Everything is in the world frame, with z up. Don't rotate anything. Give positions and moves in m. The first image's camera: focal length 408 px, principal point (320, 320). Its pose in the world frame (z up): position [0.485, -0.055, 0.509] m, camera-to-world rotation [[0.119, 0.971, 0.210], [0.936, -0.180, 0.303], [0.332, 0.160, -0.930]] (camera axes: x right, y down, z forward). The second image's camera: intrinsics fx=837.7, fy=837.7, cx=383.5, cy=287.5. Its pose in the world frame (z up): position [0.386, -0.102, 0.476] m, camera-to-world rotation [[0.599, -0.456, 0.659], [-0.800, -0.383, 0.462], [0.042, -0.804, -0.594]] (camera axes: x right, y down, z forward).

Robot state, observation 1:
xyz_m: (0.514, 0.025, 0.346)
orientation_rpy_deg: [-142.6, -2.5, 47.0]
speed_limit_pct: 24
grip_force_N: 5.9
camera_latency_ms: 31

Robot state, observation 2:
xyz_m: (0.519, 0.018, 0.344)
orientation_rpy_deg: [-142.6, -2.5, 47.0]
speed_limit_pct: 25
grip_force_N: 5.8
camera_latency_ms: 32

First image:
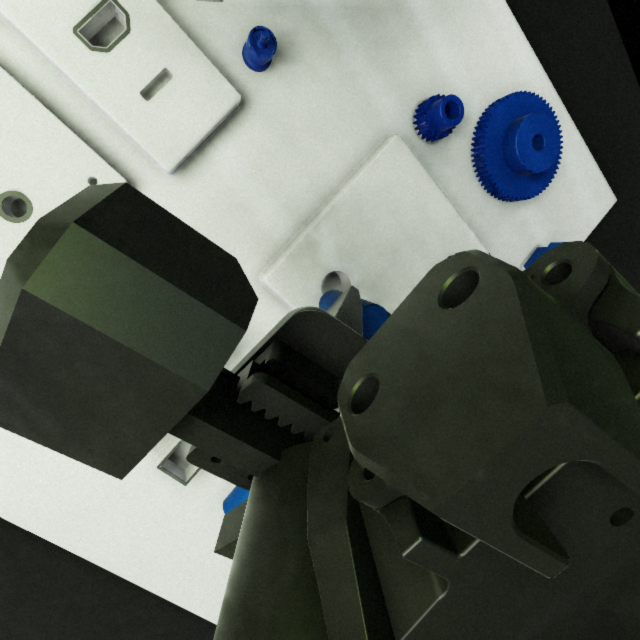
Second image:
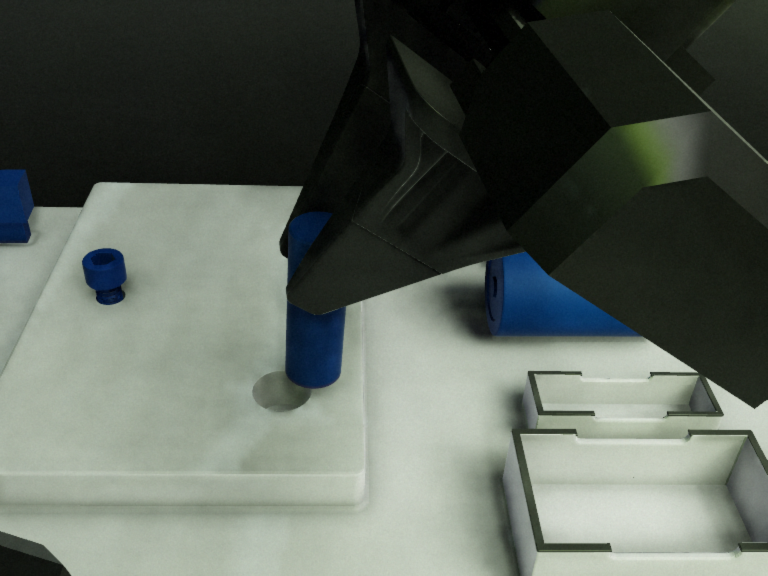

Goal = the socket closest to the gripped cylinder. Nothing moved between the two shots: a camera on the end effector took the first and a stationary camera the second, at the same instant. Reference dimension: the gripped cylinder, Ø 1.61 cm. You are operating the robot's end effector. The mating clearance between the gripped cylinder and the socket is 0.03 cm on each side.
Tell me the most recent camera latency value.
32 ms

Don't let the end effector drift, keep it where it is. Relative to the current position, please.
(0.000, 0.000, 0.000)
